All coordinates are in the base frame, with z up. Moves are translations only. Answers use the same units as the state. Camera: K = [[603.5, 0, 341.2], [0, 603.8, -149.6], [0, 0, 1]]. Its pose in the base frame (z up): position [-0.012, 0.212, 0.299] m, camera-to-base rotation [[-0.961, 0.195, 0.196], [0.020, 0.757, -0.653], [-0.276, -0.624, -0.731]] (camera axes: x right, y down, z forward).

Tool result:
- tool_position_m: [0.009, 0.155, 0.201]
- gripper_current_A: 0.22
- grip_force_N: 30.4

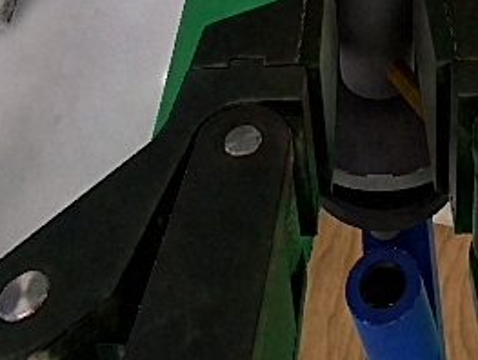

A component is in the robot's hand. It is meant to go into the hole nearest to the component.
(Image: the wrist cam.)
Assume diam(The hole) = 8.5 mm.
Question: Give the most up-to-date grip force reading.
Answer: 30.4 N
